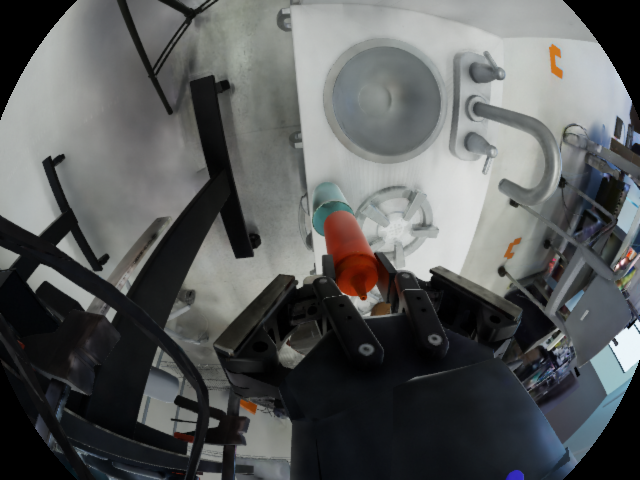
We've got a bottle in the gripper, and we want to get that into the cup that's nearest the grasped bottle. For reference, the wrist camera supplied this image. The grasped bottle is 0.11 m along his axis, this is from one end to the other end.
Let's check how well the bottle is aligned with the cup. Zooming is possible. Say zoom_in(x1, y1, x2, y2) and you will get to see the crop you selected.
zoom_in(210, 160, 410, 360)
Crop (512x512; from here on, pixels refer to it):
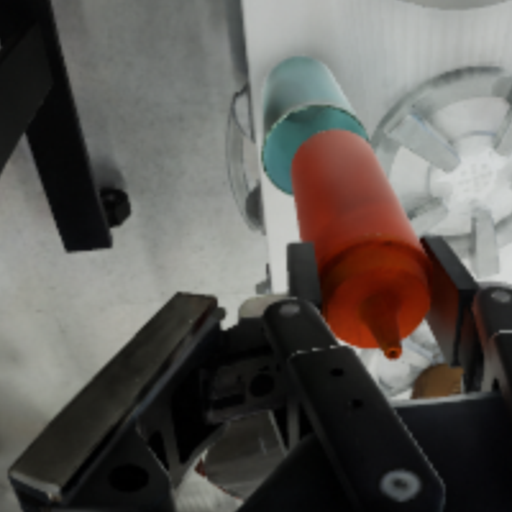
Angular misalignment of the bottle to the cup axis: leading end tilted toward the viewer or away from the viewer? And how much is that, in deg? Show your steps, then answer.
Leading end at x=333, y=169
50 mm back along its center line: x=354, y=232
If it were straight, that would be at x=357, y=251
The difference has a component of 18.4 px toward the viewer
At about 2.36 px/mm, that's 18.4 / 2.36 = 7.8 mm
Its tail end leans asin(7.8 / 50) = 9° that way, so its leading end points away from the viewer
Final answer: Away, 9°
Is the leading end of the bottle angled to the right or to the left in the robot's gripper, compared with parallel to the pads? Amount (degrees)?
Left, 1°
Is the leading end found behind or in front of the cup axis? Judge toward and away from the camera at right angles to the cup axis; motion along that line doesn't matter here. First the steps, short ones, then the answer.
Leading end at x=333, y=169, cup at x=316, y=154
Gap along the axis ≈ 23.9 mm
Pushed straight in, it lands at x=325, y=139
Its miss has a component of 12.2 px toward the viewer
Scale that way ≈ 2.01 px/mm
Offset = 12.2 / 2.01 = 6.1 mm
Final answer: In front
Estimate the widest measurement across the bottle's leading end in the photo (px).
87 px
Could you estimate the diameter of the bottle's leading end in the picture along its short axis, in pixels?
79 px
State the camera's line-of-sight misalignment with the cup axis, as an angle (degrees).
32°
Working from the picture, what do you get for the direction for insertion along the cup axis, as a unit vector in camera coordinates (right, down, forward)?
[-0.09, -0.58, 0.81]
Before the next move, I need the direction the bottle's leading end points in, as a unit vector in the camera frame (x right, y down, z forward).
[-0.05, -0.45, 0.89]
